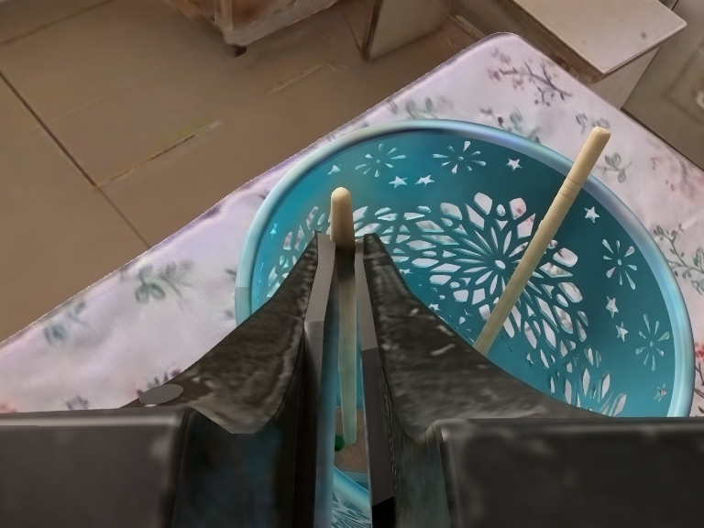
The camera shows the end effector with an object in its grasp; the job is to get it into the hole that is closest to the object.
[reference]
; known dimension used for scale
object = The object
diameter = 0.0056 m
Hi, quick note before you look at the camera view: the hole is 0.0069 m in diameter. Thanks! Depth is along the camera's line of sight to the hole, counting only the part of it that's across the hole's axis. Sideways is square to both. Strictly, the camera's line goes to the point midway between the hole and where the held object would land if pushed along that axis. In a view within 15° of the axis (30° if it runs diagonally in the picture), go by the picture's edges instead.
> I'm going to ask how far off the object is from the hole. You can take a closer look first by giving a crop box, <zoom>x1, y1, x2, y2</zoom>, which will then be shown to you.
<zoom>310, 390, 410, 490</zoom>
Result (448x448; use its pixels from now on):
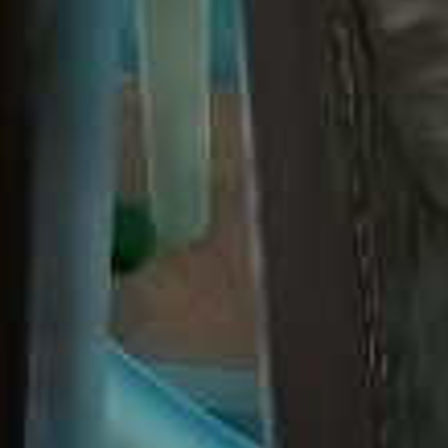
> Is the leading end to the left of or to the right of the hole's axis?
Right
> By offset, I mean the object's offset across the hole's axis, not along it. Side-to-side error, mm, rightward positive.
4.7 mm
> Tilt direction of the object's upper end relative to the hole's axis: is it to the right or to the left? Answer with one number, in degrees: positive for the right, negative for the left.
-6
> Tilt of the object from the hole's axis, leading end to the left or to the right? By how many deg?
6° right
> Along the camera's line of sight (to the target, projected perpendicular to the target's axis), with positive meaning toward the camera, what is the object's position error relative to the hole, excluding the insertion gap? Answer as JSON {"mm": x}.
{"mm": -2.7}
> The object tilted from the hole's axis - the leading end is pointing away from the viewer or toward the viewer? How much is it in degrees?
5° away
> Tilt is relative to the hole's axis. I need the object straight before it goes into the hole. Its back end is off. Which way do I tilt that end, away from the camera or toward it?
Away from the camera.
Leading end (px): [180, 218]
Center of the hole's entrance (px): [119, 238]
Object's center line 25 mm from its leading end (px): [178, 153]
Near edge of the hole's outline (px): [106, 270]
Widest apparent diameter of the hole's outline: 70 px
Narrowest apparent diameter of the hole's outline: 68 px
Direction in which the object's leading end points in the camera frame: [0.01, 0.47, 0.88]
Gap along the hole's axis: 0.0057 m
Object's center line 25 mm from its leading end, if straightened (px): [214, 143]
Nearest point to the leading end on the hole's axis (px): [125, 223]
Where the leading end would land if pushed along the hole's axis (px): [173, 233]
